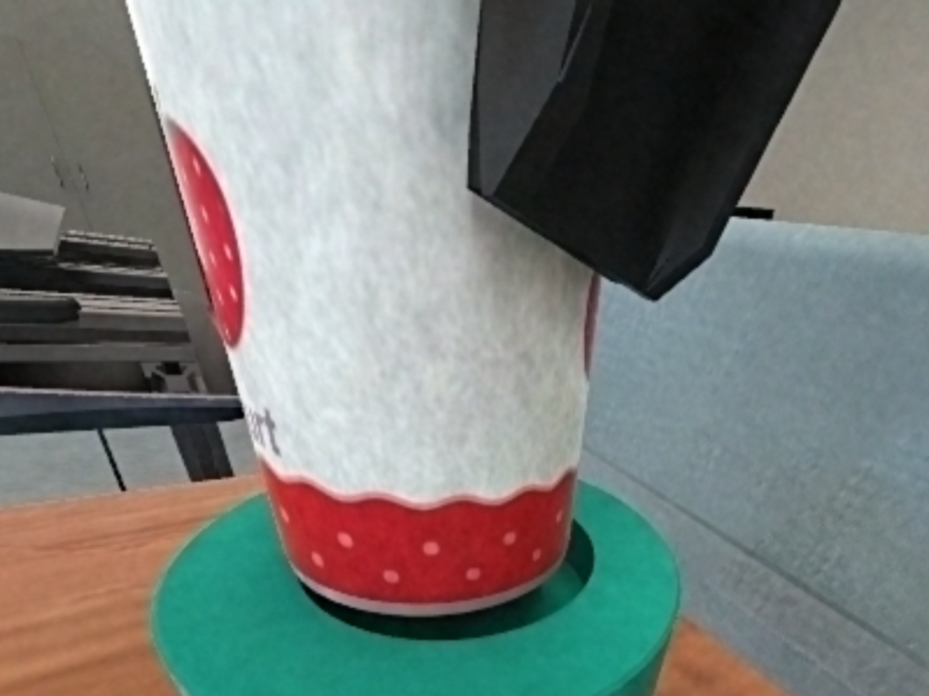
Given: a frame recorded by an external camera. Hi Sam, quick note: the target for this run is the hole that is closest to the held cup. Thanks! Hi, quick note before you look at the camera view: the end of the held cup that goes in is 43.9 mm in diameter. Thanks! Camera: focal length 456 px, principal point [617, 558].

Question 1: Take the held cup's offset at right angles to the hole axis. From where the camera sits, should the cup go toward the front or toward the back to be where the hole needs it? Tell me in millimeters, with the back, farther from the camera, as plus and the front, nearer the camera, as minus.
-2.2 mm
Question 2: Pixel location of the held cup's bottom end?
[441, 535]
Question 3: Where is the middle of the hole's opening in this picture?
[459, 543]
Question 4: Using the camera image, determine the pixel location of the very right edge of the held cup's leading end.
[564, 532]
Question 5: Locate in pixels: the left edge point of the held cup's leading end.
[292, 539]
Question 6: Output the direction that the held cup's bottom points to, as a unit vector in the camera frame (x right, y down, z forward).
[-0.15, 0.83, 0.53]
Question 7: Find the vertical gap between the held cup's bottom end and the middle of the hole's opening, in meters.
0.0005 m
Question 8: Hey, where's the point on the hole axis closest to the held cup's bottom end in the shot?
[459, 541]
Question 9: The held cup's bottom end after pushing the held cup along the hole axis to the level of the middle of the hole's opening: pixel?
[441, 537]
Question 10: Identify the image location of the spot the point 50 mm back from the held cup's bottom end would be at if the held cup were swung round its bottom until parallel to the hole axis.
[416, 156]
